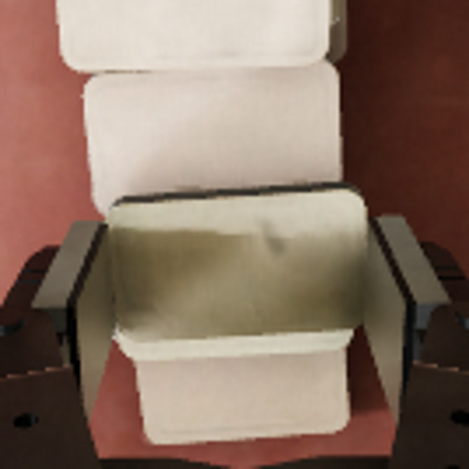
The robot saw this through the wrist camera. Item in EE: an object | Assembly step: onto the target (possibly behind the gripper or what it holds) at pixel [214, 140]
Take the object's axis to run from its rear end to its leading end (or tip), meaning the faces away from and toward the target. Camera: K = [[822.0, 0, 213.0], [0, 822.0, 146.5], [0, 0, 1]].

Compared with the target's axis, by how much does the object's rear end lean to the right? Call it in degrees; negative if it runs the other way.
0

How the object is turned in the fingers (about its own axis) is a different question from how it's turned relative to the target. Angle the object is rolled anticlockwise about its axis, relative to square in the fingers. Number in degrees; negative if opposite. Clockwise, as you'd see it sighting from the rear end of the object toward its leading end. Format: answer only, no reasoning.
3

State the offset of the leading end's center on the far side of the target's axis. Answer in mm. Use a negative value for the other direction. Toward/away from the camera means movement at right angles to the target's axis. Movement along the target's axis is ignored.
22

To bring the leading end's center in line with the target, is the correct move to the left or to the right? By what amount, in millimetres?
5 mm left

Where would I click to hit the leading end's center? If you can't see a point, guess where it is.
(238, 258)

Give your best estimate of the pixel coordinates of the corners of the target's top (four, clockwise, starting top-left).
(79, 74), (339, 55), (344, 204), (97, 220)

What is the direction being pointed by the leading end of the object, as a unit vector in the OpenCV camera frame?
[0.02, -0.31, 0.95]

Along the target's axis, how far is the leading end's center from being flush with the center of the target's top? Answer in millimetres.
5 mm

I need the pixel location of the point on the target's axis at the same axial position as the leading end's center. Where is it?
(214, 148)

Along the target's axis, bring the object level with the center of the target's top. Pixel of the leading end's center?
(237, 246)
